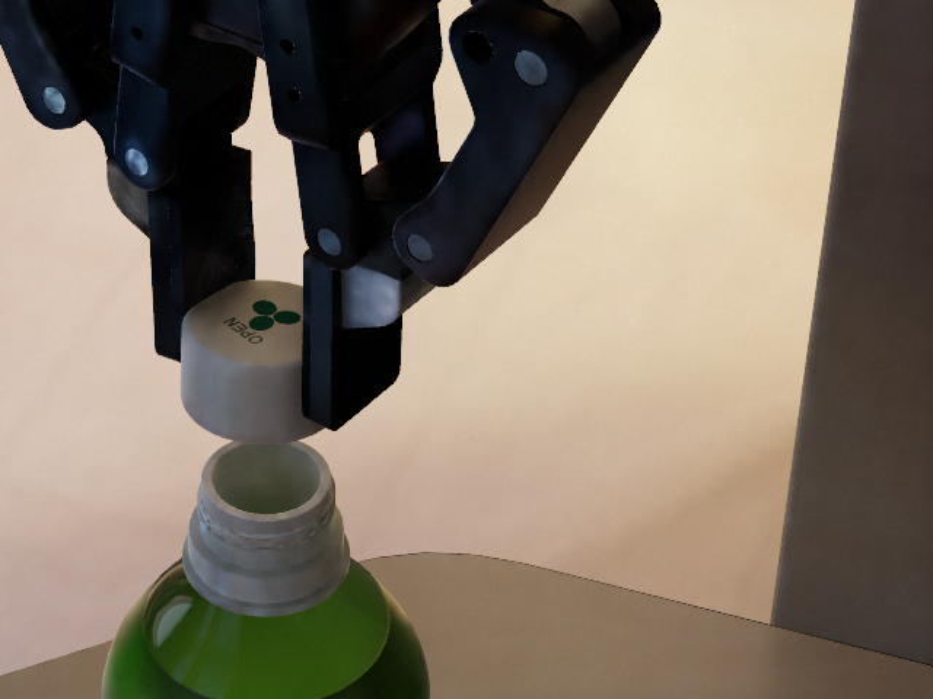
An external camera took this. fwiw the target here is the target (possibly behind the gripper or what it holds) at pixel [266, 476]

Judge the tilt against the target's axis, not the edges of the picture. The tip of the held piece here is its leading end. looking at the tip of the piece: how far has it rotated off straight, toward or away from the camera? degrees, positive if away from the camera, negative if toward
-5°

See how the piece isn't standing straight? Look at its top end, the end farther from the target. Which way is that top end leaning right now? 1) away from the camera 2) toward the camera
1

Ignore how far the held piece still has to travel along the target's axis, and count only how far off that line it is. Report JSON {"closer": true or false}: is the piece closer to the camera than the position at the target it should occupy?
{"closer": true}

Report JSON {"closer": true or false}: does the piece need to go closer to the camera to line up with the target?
{"closer": false}
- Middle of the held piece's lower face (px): (262, 399)
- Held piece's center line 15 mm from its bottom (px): (264, 332)
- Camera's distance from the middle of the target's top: 63.7 cm

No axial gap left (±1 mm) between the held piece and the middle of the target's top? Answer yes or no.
No
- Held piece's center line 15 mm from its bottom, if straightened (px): (262, 336)
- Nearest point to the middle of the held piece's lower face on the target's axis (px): (266, 367)
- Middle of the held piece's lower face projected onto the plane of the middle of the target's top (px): (262, 509)
